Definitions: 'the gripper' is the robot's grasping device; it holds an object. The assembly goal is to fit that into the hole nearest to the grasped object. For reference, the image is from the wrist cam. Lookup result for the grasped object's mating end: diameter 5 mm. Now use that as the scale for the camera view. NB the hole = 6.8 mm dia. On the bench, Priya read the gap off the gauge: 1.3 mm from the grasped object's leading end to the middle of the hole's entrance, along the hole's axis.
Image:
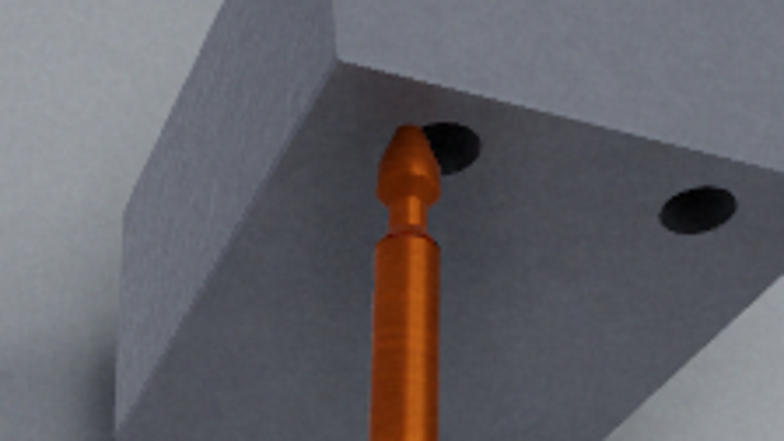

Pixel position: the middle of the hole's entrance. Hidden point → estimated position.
[440, 150]
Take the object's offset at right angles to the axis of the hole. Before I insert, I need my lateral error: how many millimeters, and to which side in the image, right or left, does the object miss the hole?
2 mm, left
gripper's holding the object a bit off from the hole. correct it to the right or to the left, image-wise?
to the right
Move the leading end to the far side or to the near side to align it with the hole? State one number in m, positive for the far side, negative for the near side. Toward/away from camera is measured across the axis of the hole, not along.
0.004
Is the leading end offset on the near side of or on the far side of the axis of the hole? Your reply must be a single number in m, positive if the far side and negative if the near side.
-0.004
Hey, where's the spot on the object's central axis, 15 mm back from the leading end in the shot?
[406, 290]
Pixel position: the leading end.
[409, 130]
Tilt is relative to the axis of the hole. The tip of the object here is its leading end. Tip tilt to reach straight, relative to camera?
3° away from the camera.
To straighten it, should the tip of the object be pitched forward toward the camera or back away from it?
The tip should be pitched back away from the camera.
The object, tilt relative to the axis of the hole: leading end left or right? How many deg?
Right, 6°
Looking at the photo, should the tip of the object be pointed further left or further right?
It should be pointed further left.
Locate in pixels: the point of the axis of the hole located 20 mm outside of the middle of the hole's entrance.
[464, 353]
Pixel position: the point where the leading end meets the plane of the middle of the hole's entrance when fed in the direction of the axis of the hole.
[407, 117]
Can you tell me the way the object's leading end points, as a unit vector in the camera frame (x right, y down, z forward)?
[0.04, -0.85, 0.53]
